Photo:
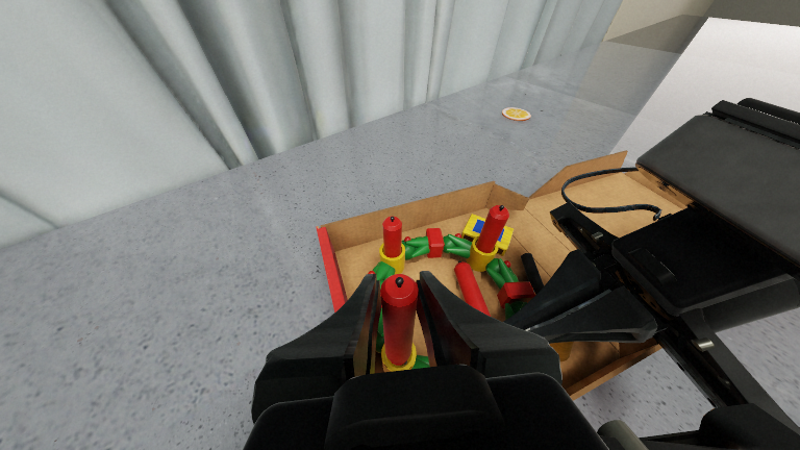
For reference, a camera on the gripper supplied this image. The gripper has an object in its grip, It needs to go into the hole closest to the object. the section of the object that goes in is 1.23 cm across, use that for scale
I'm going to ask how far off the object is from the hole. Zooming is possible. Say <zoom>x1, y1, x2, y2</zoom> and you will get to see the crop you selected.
<zoom>330, 310, 440, 420</zoom>
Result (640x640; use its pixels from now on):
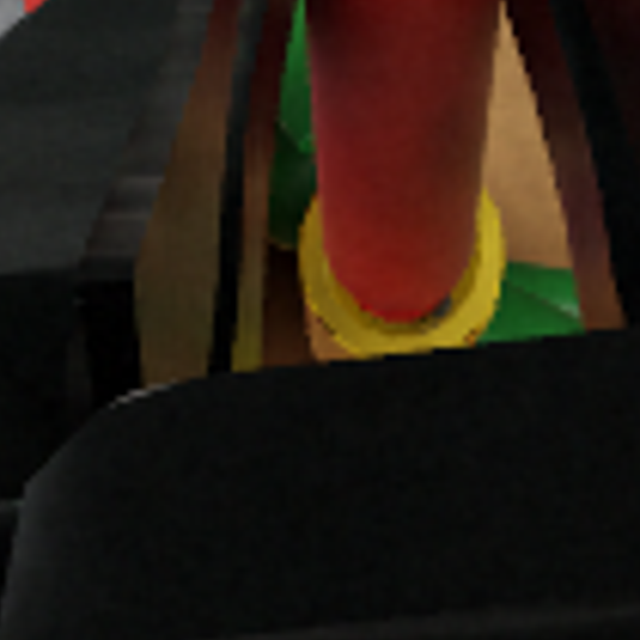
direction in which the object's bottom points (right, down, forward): [-0.01, 0.73, 0.68]
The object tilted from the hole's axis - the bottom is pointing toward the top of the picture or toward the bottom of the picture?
down
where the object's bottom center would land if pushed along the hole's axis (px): [397, 293]
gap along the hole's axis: 11.5 mm
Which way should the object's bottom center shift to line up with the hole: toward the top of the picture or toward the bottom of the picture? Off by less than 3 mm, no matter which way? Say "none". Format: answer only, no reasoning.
up
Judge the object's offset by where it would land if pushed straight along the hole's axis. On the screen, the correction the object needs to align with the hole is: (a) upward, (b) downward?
(a) upward
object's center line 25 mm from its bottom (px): [399, 169]
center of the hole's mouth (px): [401, 247]
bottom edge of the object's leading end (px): [398, 326]
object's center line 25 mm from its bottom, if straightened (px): [400, 190]
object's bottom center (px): [398, 265]
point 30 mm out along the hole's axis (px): [404, 160]
